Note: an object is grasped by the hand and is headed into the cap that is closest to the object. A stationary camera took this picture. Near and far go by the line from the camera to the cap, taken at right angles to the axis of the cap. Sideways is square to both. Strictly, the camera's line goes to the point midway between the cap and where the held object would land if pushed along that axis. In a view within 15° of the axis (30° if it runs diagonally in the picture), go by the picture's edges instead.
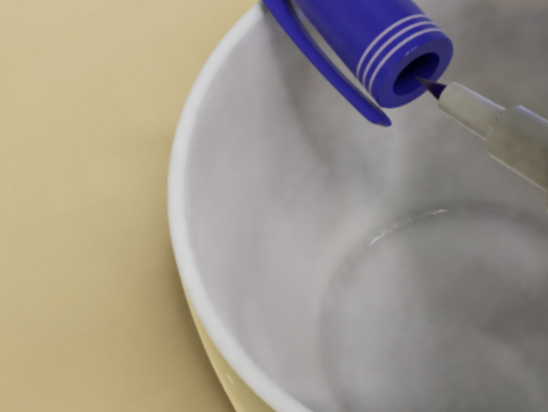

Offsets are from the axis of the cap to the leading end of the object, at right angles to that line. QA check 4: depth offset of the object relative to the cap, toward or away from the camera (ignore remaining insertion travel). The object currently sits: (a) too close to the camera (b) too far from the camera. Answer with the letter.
a
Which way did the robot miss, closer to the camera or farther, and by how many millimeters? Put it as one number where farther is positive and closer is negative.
-9 mm
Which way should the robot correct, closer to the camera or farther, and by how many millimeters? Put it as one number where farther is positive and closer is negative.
+9 mm
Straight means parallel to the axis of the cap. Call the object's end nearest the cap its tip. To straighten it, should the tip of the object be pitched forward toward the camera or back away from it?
The tip should be pitched forward toward the camera.
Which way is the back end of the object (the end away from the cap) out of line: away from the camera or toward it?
Toward it
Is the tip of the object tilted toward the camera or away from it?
away
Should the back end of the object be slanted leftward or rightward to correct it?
It should be slanted leftward.
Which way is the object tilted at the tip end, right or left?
Left
